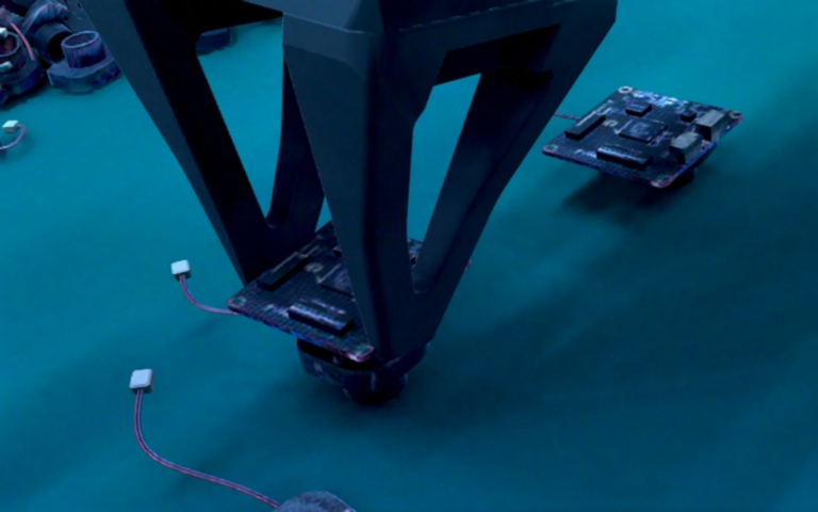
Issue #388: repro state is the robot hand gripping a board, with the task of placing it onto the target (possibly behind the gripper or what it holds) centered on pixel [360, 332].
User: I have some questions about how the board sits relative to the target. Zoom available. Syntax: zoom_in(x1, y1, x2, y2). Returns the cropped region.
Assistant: zoom_in(220, 192, 540, 512)
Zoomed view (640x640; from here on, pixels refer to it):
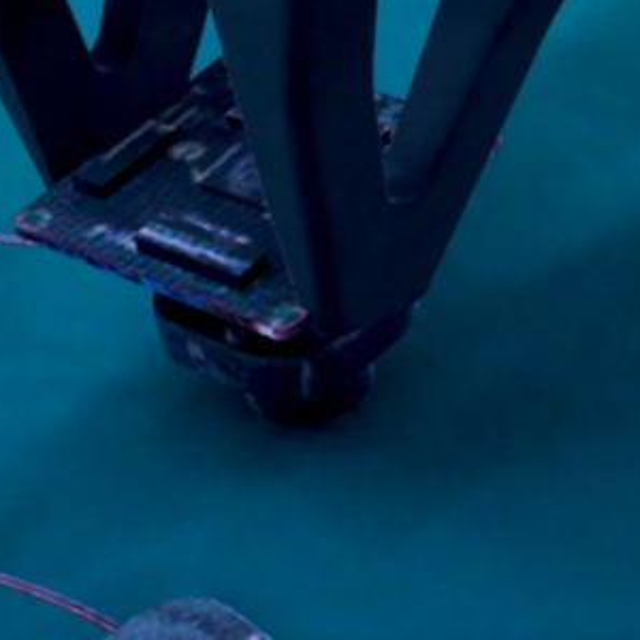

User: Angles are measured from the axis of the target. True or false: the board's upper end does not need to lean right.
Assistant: true

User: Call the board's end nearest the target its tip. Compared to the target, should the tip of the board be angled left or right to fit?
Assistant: Right.

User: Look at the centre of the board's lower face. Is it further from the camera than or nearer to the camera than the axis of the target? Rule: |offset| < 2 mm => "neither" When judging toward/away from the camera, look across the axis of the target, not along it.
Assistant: neither

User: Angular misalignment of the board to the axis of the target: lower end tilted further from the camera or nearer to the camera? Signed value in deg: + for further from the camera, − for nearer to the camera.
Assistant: 2

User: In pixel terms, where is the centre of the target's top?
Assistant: [280, 280]

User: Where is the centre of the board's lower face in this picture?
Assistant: [259, 191]

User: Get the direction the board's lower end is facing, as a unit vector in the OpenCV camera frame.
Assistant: [0.12, 0.82, 0.56]

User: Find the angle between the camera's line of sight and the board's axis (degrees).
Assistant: 55

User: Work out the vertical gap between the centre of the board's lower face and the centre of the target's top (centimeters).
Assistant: 1.2

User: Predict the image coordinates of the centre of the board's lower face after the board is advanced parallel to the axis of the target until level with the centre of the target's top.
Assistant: [279, 282]
